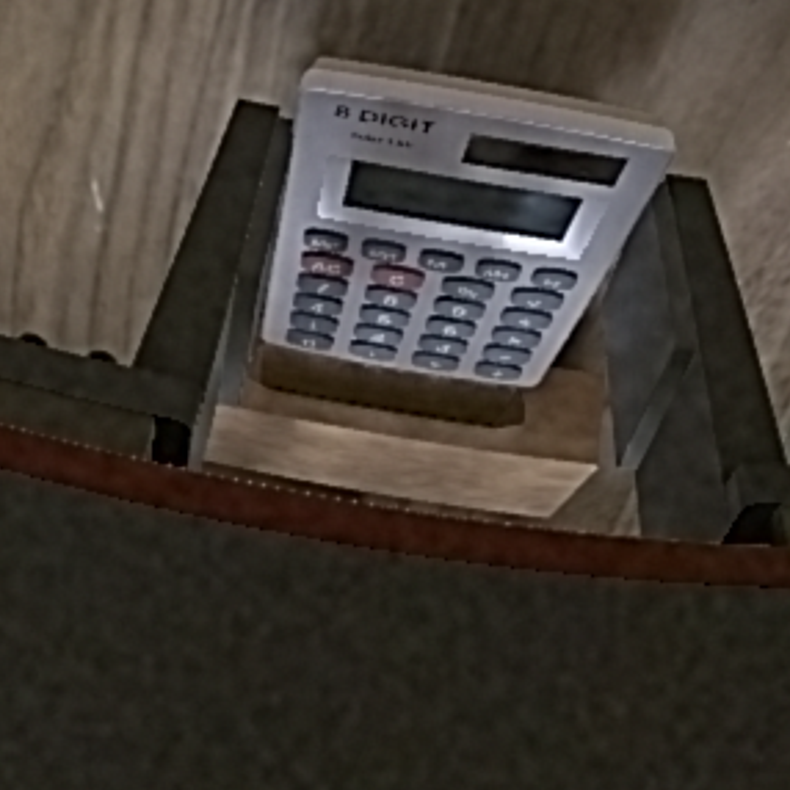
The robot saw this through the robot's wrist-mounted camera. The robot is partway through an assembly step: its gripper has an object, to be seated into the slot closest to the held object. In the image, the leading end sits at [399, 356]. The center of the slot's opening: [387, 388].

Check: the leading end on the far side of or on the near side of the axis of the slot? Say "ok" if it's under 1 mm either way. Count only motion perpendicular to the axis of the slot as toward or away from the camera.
Far side

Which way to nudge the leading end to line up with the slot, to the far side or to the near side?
Near side

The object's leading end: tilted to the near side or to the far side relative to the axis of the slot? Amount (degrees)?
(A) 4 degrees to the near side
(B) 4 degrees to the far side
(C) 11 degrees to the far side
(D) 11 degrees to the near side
A

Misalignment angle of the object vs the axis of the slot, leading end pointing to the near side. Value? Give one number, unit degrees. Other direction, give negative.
4

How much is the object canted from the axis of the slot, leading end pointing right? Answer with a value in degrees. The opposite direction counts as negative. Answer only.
-1

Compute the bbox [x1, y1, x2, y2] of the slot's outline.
[247, 342, 524, 427]

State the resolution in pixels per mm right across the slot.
5.0

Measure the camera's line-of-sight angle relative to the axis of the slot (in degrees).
21

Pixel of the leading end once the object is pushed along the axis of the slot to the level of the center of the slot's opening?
[394, 370]

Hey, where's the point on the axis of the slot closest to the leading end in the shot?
[392, 374]
